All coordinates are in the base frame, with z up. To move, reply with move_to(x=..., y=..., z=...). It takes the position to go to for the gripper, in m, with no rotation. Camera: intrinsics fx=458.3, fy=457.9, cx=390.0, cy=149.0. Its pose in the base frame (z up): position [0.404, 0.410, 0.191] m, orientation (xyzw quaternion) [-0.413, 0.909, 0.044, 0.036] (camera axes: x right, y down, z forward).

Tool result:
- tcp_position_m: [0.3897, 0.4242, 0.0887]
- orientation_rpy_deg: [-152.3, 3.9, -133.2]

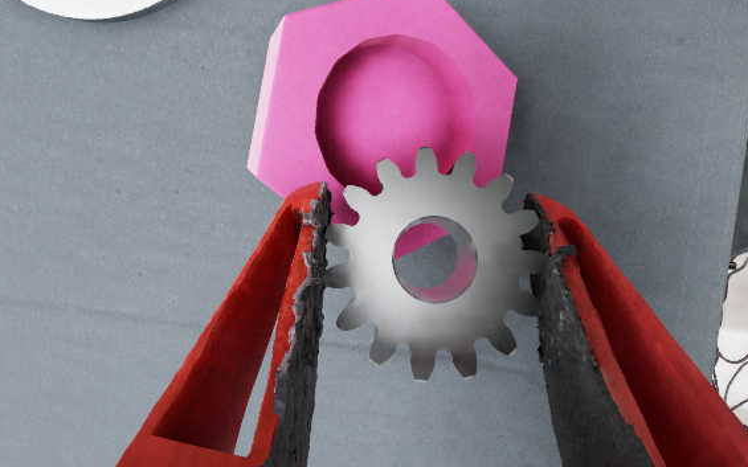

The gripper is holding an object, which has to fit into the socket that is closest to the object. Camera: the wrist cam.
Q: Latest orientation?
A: [-152.3, 3.9, -133.2]
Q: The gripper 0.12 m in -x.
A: move_to(x=0.2697, y=0.4242, z=0.0887)
